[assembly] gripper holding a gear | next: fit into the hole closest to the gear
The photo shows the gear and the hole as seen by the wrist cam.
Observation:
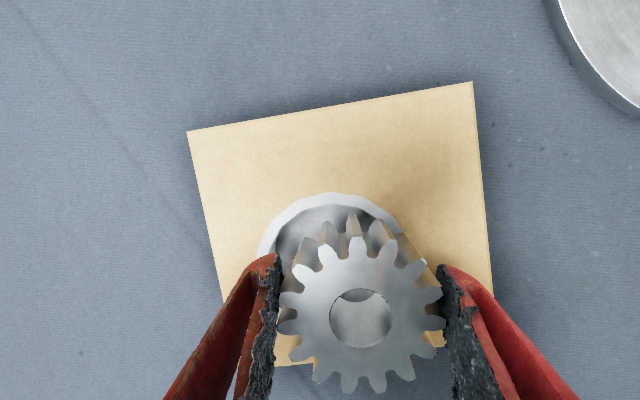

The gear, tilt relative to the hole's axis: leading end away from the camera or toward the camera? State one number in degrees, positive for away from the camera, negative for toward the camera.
0
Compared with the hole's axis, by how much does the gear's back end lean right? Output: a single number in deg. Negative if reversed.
0
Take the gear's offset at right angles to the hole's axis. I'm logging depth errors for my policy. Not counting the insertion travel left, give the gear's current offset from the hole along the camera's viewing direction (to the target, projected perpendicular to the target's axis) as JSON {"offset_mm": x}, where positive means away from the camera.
{"offset_mm": 2.4}
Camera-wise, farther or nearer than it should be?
Farther
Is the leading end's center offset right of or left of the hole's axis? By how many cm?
right, 0.67 cm
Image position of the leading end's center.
(355, 279)
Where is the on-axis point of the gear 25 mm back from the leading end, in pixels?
(360, 317)
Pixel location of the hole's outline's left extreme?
(266, 274)
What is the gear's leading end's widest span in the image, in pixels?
134 px
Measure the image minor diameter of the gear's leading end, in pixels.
126 px
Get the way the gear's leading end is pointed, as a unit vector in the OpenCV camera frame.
[0.05, -0.15, 0.99]
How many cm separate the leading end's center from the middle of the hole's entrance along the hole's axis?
0.24 cm
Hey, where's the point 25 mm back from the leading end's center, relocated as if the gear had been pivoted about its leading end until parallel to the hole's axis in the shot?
(360, 317)
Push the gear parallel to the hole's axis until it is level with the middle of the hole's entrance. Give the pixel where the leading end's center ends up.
(354, 276)
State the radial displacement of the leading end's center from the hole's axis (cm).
0.71 cm
